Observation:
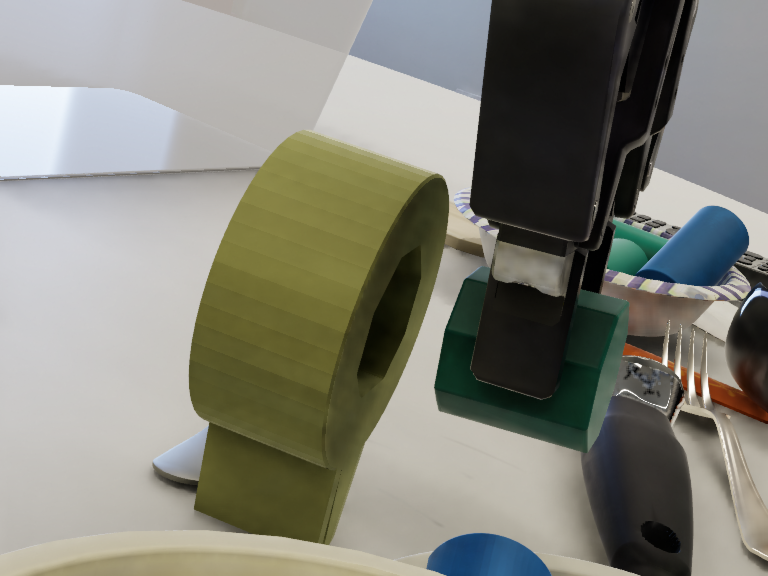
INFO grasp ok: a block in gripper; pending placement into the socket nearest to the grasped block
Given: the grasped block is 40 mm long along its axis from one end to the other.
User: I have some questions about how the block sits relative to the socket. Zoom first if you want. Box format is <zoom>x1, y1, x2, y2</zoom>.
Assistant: <zoom>250, 136, 690, 576</zoom>
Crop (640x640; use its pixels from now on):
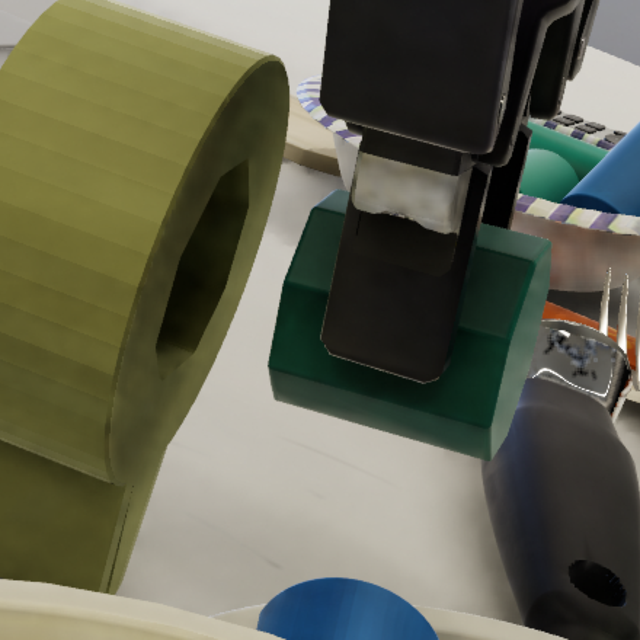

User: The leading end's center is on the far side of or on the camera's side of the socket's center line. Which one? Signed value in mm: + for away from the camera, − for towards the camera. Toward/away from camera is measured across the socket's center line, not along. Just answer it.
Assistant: -0.6

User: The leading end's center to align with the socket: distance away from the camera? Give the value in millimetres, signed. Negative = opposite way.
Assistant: 0.6

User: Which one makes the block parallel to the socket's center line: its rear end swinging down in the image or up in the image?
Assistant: down

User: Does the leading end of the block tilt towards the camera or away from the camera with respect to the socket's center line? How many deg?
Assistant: 2 deg away

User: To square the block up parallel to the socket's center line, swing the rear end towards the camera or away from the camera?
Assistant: away

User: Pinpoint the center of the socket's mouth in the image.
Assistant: (204, 273)

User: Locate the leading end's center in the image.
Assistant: (302, 296)

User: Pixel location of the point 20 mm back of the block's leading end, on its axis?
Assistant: (410, 325)

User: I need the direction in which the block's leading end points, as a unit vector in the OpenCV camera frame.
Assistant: [-0.93, -0.24, 0.26]

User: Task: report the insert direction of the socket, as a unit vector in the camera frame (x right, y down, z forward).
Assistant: [-0.92, -0.33, 0.23]

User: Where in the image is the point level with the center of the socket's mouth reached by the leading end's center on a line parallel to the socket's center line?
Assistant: (207, 261)

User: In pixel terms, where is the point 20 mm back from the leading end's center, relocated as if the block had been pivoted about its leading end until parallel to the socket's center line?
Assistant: (407, 335)
